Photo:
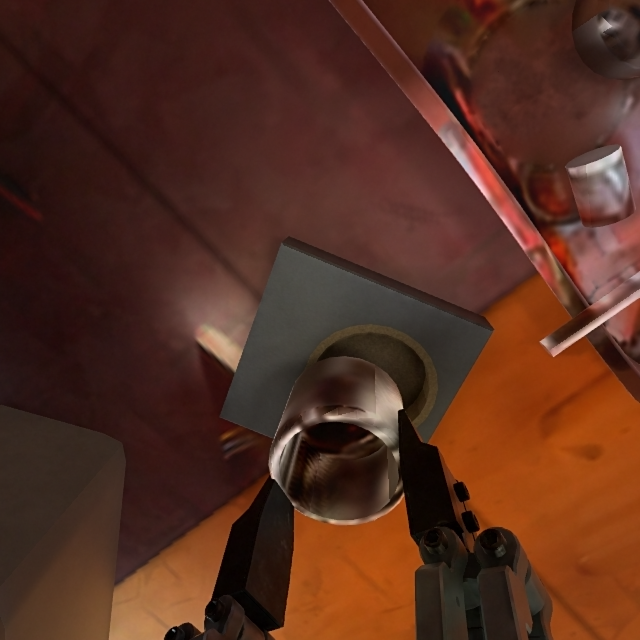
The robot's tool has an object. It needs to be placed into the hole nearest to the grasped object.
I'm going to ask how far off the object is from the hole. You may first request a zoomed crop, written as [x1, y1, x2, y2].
[220, 220, 470, 470]
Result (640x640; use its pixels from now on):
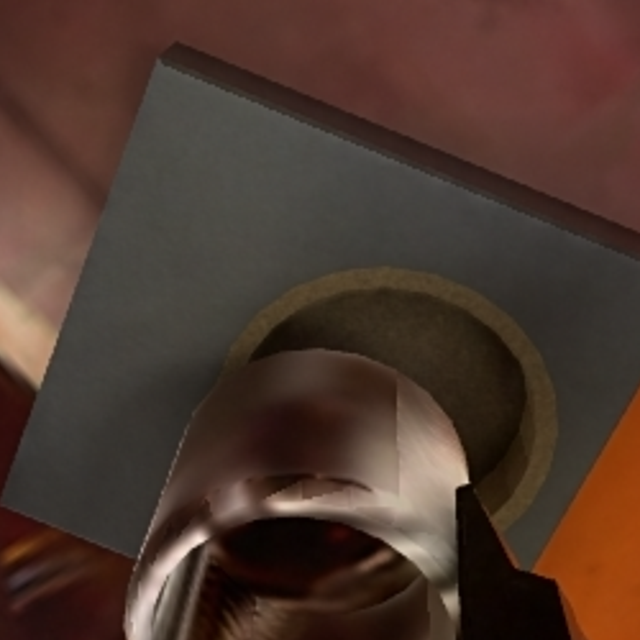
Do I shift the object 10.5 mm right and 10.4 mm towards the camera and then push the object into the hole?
Yes. It's already straight, so go ahead.
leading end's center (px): (321, 480)
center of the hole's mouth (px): (382, 427)
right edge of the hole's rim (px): (535, 438)
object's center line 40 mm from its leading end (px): (302, 622)
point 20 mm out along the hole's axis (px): (381, 485)
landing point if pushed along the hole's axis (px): (321, 472)
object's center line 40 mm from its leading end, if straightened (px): (306, 621)
